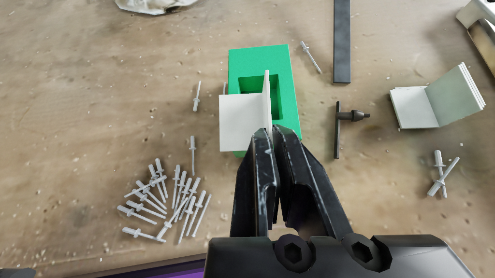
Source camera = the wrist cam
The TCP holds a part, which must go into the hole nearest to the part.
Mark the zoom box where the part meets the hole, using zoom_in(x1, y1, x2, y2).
zoom_in(120, 30, 310, 220)
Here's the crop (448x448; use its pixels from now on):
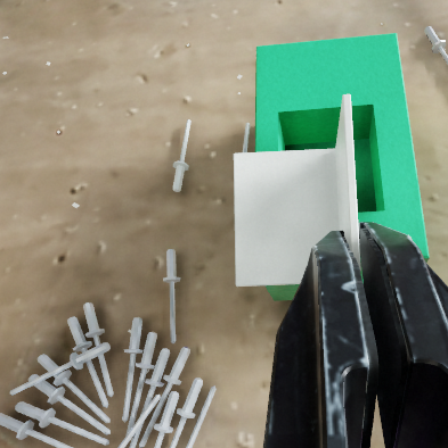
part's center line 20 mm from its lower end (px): (285, 199)

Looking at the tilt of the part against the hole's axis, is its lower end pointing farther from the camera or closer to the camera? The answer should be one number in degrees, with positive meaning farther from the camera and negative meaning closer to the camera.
12

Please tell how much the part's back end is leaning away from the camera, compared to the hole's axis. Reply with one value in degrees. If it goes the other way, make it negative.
-12

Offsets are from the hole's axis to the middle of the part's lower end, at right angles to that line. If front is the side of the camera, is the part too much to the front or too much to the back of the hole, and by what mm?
Too much to the front, 23.8 mm.

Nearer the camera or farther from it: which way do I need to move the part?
Farther from it.
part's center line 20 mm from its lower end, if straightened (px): (281, 184)
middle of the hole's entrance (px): (328, 158)

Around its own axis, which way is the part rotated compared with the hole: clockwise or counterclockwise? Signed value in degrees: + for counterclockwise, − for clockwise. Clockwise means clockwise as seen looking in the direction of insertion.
0

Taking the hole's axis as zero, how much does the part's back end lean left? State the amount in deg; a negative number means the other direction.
-2
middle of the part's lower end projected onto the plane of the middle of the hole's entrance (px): (292, 226)
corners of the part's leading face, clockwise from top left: (234, 155), (341, 150), (348, 282), (236, 286)
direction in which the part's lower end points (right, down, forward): [0.03, 0.13, 0.99]
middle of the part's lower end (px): (289, 217)

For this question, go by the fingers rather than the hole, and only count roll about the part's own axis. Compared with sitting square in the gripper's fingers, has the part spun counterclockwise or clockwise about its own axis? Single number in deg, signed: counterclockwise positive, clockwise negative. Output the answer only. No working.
1
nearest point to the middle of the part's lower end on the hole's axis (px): (327, 146)
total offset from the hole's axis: 28.1 mm
